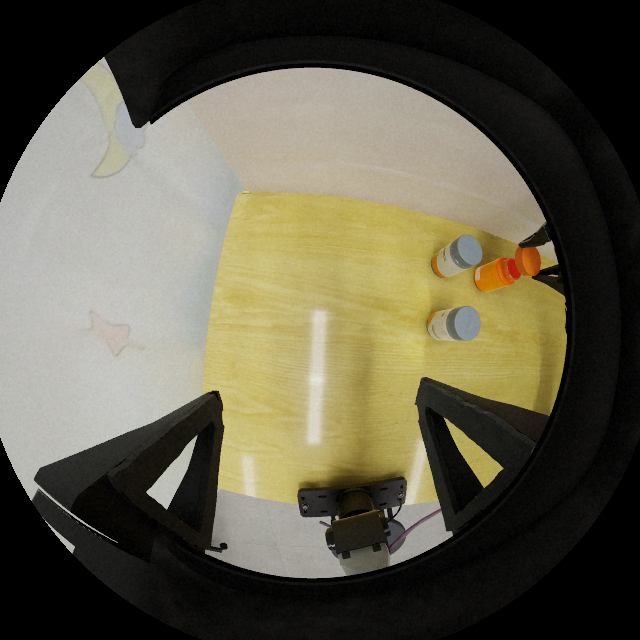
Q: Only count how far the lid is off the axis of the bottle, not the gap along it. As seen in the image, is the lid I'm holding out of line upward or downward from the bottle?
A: upward
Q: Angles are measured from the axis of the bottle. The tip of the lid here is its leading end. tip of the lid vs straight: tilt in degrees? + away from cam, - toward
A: +6°
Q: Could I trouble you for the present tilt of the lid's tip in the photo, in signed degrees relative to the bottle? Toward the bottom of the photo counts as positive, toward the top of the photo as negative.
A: -10°
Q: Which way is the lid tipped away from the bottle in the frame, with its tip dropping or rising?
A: rising
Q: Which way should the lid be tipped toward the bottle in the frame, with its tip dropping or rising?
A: dropping
